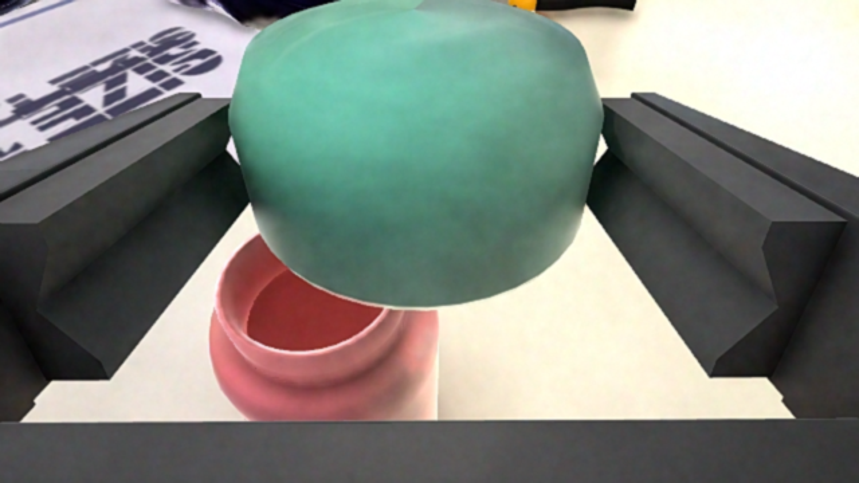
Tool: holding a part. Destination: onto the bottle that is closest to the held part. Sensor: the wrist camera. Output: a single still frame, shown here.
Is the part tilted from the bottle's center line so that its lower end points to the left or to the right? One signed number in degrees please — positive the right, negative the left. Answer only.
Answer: -2
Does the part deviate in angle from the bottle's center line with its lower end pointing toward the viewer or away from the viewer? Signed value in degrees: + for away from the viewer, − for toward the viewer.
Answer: -6
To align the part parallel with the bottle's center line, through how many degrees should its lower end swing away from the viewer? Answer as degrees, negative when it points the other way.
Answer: 6
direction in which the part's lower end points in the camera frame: [0.00, 0.72, 0.69]
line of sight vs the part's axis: 52°
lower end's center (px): [418, 194]
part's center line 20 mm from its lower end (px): [416, 117]
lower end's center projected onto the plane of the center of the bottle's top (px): [421, 287]
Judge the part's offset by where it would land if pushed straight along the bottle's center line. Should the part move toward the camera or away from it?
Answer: away
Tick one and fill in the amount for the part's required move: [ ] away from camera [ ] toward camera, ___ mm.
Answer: Away from camera, 11.3 mm
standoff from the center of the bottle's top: 0.0385 m
